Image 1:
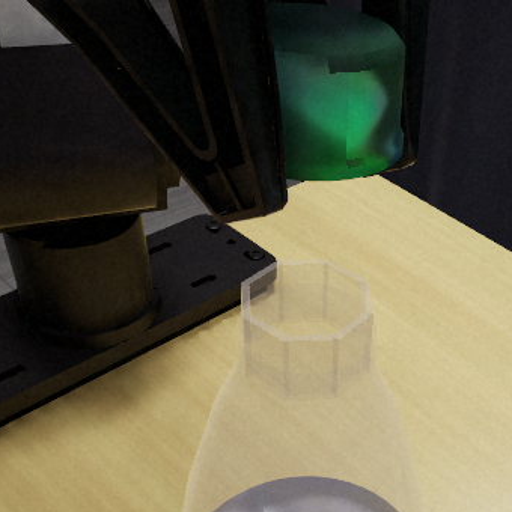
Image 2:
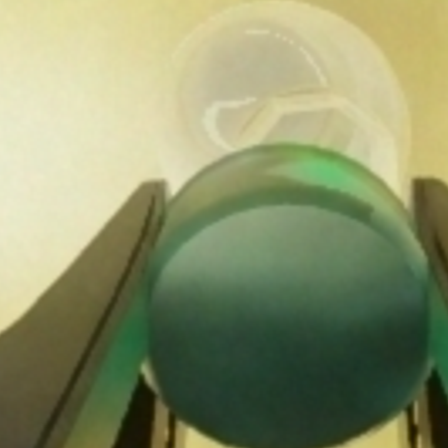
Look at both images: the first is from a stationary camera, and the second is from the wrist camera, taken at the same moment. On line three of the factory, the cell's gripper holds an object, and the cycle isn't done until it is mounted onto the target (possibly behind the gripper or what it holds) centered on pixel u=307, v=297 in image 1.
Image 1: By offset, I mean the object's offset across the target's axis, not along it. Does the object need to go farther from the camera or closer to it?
Closer to the camera, by 10.1 mm.

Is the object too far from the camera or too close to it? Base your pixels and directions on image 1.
Too far from the camera, by 10.1 mm.

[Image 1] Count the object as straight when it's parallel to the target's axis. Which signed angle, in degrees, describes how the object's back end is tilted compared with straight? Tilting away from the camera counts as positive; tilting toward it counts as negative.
+6°

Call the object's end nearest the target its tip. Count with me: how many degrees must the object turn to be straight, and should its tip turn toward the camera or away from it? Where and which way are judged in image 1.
6 degrees, away from the camera.

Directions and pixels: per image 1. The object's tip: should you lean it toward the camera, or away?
away
